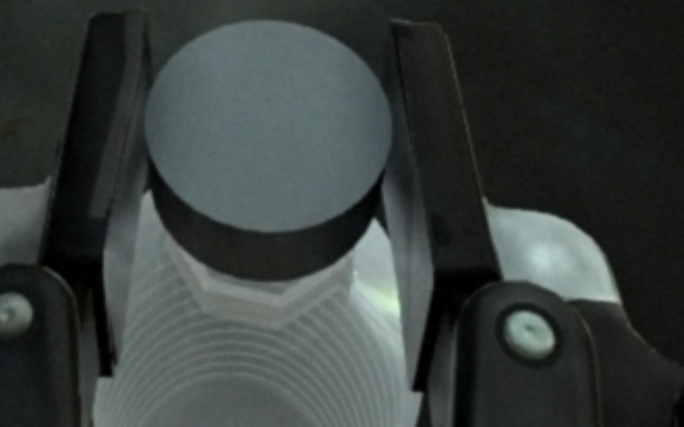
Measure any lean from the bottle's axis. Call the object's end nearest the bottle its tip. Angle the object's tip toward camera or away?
away

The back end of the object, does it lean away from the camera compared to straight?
Yes

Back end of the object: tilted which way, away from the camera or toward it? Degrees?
Away from the camera, 6°

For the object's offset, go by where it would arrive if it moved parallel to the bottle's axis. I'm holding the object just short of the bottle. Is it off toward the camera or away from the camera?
It's off away from the camera.

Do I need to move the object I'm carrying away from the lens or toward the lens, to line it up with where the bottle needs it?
I need to move it toward the lens.
